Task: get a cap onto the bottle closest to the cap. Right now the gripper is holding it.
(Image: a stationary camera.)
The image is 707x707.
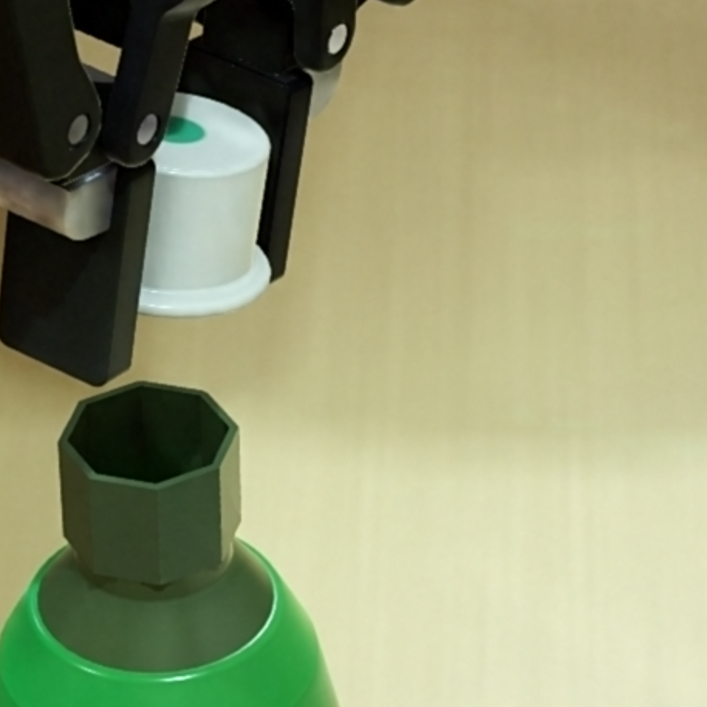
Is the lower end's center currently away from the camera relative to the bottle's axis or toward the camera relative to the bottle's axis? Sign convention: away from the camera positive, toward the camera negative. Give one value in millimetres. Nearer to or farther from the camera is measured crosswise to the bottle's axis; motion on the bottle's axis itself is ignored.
-1.5
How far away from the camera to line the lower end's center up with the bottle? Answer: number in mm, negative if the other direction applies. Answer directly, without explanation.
1.5
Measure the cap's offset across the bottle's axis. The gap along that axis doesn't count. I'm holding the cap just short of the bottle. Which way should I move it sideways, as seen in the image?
Left.
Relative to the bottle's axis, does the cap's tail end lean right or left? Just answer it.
Right
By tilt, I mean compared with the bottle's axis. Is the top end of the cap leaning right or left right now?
Right
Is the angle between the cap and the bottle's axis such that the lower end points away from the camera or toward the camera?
Toward
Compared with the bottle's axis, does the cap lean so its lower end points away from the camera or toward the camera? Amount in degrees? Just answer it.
Toward, 8 deg
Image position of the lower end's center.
(153, 266)
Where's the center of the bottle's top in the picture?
(148, 434)
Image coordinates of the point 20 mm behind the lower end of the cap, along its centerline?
(170, 149)
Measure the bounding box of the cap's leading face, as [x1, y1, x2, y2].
[39, 214, 268, 320]
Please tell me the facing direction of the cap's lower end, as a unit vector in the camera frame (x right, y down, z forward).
[-0.13, 0.85, 0.51]
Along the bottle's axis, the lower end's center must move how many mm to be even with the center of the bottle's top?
33.8 mm
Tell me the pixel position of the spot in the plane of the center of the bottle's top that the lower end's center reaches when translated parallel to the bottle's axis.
(160, 439)
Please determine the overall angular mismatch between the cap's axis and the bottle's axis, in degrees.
12 deg
